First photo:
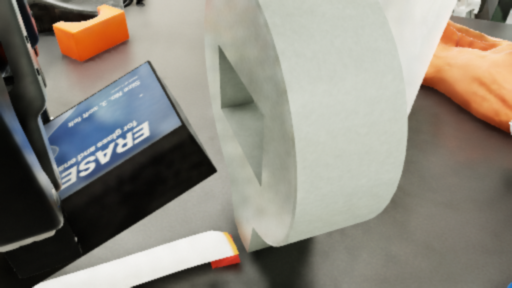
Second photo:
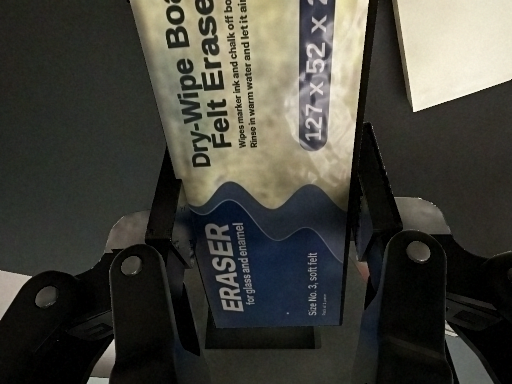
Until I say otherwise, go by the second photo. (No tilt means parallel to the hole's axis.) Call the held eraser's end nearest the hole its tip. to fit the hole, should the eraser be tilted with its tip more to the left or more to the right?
left
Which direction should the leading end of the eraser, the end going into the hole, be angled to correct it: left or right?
left
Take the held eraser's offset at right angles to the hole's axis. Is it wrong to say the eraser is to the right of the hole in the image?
No
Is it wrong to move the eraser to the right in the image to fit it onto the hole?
Yes
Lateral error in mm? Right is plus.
6.8 mm
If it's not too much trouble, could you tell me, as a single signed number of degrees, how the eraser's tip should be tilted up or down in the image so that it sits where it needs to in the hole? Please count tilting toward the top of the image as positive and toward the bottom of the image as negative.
+22.0°
